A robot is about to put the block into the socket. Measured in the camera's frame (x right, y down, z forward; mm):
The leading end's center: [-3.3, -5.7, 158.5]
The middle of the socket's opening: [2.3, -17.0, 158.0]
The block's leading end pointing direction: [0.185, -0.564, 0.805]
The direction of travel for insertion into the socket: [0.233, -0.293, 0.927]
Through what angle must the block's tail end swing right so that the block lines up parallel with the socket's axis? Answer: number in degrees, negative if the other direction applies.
-2

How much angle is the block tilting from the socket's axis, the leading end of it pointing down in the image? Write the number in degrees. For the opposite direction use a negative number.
-17

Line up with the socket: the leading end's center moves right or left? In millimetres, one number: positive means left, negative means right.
-5

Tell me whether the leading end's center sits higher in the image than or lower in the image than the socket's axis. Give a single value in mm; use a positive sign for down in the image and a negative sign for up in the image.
+11
